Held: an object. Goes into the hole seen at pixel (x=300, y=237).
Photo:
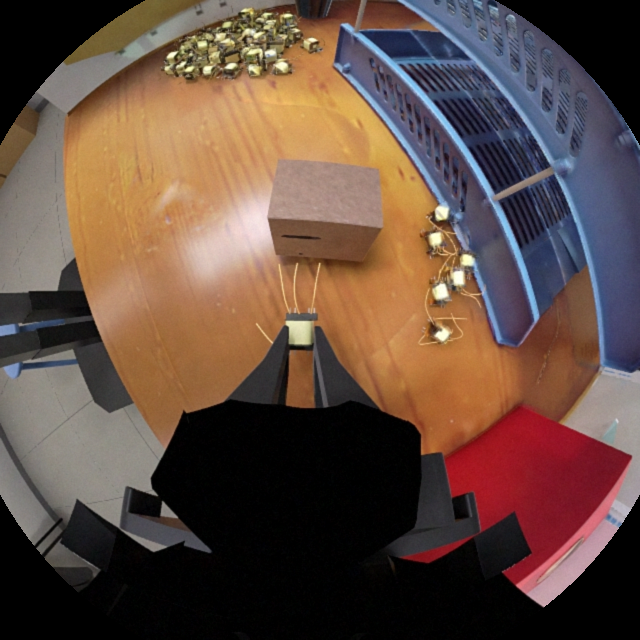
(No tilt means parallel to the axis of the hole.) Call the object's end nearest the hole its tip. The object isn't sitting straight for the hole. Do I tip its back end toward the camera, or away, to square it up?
Toward

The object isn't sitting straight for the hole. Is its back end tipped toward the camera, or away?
Away

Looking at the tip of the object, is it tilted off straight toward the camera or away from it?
Toward

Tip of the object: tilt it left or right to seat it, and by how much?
Right by 3°

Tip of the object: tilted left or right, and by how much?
Left by 3°

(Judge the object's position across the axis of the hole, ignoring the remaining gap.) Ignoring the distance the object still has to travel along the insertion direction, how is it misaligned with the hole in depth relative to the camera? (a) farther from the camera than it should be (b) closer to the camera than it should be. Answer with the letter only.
b
